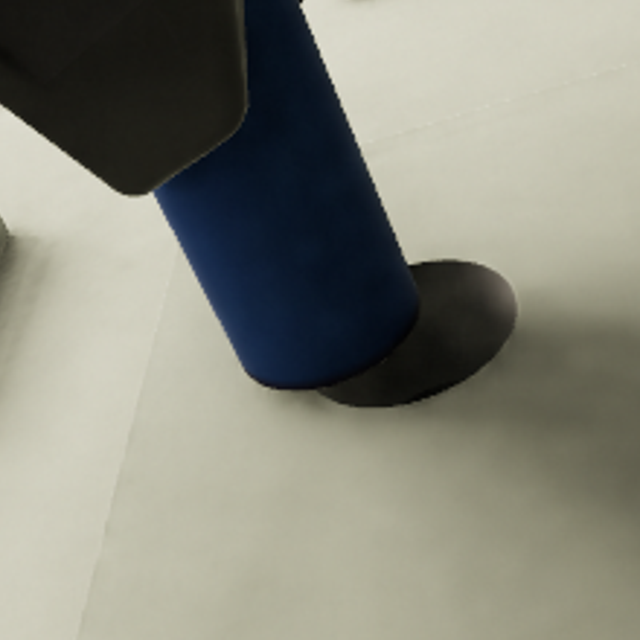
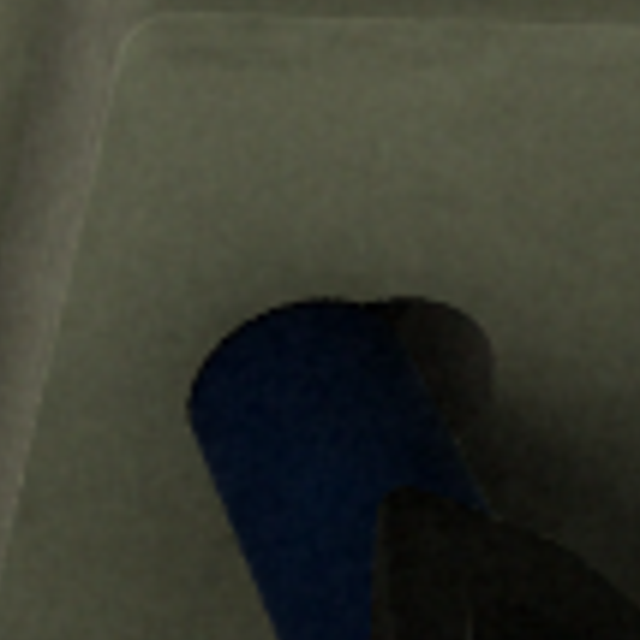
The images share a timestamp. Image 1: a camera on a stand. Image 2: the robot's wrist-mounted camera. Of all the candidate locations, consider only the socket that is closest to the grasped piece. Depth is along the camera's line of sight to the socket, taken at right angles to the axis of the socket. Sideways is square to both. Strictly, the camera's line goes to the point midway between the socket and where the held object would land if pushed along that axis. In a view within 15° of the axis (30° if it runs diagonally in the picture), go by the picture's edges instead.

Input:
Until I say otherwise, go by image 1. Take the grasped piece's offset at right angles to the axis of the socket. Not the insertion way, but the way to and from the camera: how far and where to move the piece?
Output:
3.6 mm closer to the camera

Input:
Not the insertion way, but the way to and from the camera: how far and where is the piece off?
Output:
3.6 mm too far from the camera

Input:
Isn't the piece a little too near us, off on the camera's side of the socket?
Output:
No

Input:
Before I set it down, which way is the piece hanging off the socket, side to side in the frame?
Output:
Left
